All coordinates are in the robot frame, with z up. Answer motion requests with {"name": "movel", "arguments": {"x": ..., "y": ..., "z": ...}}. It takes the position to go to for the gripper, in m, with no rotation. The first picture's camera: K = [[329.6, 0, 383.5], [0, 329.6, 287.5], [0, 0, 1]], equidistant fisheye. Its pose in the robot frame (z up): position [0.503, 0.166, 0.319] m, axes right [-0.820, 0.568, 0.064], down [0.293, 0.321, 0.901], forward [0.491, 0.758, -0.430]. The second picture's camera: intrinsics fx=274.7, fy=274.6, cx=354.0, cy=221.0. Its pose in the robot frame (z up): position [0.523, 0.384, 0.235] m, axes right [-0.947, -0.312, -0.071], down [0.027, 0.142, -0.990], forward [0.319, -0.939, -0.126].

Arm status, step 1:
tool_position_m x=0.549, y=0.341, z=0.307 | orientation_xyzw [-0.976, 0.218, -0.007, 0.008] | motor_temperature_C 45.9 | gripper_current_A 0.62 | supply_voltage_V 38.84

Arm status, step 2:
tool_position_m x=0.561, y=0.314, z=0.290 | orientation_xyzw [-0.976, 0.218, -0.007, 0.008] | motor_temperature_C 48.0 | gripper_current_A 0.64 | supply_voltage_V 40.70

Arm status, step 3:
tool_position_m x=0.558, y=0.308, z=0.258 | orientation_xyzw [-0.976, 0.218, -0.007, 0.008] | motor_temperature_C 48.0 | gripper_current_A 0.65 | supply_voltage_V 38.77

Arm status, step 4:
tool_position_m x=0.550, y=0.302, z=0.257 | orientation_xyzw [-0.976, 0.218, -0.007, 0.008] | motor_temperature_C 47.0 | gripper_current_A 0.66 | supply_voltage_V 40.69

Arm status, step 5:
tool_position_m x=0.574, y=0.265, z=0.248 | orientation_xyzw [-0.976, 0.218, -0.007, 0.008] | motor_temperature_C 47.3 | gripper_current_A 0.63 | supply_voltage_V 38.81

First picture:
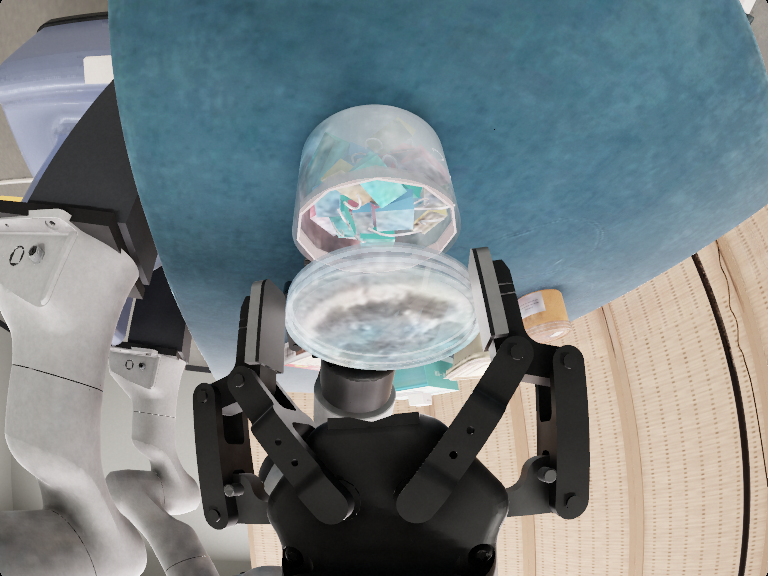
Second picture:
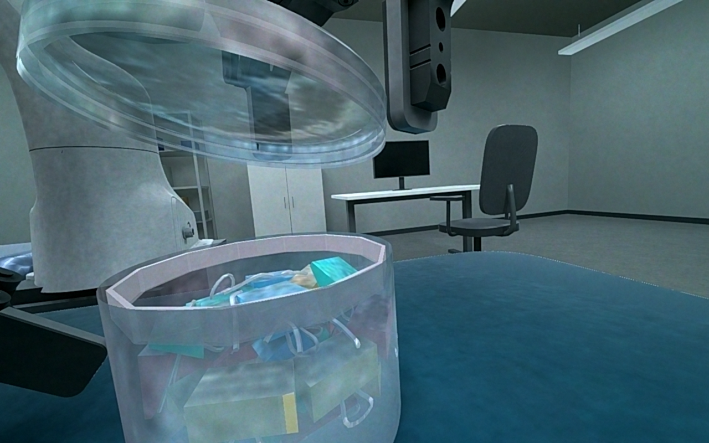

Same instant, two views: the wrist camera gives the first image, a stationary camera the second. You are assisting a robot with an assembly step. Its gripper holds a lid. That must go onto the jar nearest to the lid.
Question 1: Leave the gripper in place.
{"name": "movel", "arguments": {"x": 0.574, "y": 0.265, "z": 0.248}}

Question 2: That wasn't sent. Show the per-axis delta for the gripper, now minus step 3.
x=0.016, y=-0.043, z=-0.010
